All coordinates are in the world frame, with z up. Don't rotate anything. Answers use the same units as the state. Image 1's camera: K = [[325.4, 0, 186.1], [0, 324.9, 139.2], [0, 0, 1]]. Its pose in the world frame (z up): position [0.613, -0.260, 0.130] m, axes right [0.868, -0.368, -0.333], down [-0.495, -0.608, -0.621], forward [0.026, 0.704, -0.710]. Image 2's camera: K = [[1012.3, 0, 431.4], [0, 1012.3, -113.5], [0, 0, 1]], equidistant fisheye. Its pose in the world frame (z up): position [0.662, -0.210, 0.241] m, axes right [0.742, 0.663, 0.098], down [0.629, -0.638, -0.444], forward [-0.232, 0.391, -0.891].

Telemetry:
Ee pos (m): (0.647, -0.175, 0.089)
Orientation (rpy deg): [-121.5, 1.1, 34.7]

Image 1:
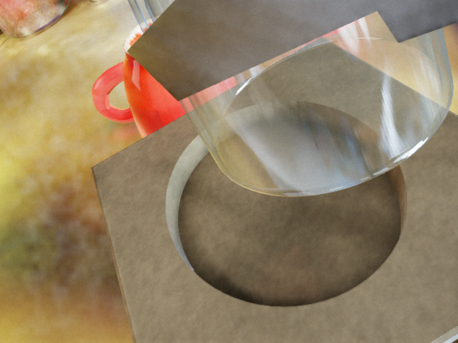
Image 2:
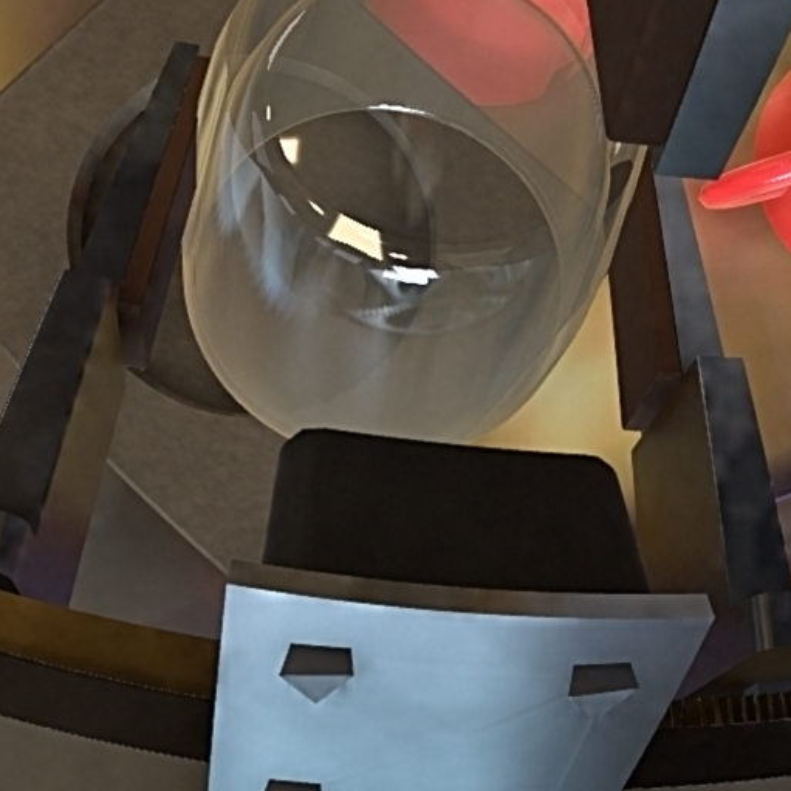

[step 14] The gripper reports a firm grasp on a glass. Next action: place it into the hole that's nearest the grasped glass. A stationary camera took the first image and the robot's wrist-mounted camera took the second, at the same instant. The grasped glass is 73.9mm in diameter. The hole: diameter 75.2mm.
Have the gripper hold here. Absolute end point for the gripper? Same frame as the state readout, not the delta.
(0.647, -0.175, 0.089)
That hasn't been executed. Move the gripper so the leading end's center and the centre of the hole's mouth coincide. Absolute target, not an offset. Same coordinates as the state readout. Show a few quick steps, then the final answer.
Now at (0.647, -0.175, 0.089)
Move by (-0.025, -0.011, -0.010)
x: 0.647 - 0.025 = 0.622
y: -0.175 - 0.011 = -0.186
z: 0.089 - 0.010 = 0.079
Final answer: (0.622, -0.186, 0.079)
